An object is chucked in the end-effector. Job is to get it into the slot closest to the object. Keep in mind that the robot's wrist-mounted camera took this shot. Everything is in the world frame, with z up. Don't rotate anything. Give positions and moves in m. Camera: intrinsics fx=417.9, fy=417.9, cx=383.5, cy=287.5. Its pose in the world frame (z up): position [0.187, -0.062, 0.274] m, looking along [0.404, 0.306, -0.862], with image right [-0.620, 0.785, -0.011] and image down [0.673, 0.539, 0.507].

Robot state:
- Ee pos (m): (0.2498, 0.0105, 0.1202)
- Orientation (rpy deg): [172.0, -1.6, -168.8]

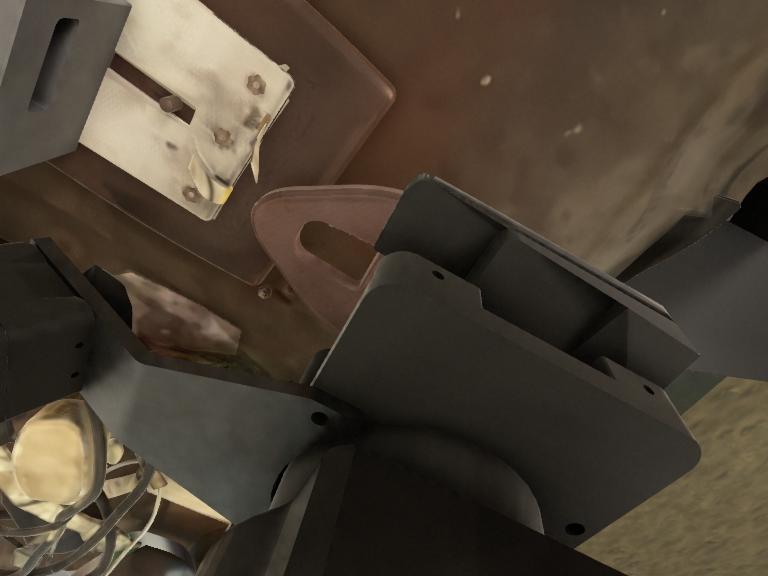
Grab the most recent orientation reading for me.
[172.0, -1.6, -168.8]
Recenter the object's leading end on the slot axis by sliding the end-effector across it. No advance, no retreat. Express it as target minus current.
(-0.0023, 0.0000, 0.0039)
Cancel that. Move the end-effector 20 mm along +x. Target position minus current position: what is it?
(0.0200, 0.0000, 0.0000)
